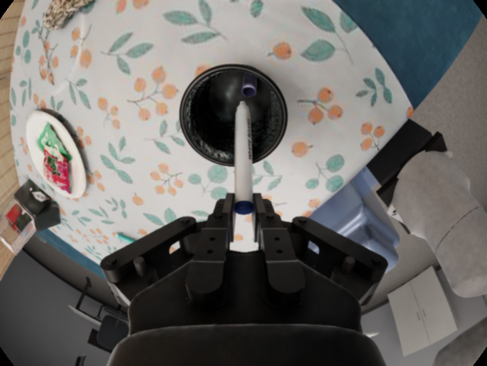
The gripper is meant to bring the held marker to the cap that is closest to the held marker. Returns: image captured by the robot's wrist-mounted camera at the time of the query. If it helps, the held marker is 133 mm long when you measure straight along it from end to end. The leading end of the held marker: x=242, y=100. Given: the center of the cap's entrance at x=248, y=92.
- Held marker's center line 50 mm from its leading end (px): x=242, y=130
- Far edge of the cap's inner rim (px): x=248, y=96
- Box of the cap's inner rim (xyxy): [242, 87, 255, 96]
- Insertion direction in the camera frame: [0.07, -0.92, 0.38]
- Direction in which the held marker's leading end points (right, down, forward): [-0.01, -0.86, 0.52]
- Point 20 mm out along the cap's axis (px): x=247, y=104
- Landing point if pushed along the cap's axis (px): x=242, y=97
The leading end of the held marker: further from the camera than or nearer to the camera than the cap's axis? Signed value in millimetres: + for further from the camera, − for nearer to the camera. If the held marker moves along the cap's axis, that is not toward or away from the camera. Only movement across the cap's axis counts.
10
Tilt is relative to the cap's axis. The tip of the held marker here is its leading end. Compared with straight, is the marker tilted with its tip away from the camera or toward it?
It's tilted with its tip away from the camera.
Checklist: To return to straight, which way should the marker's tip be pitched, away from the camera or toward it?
The tip should be pitched 9° toward the camera.
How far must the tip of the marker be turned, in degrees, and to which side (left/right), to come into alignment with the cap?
4 degrees, right
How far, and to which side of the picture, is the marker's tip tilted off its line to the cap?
4° to the left
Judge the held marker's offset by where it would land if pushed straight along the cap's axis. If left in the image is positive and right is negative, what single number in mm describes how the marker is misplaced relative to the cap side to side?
+6 mm
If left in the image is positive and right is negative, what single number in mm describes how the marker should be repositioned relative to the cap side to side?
-6 mm
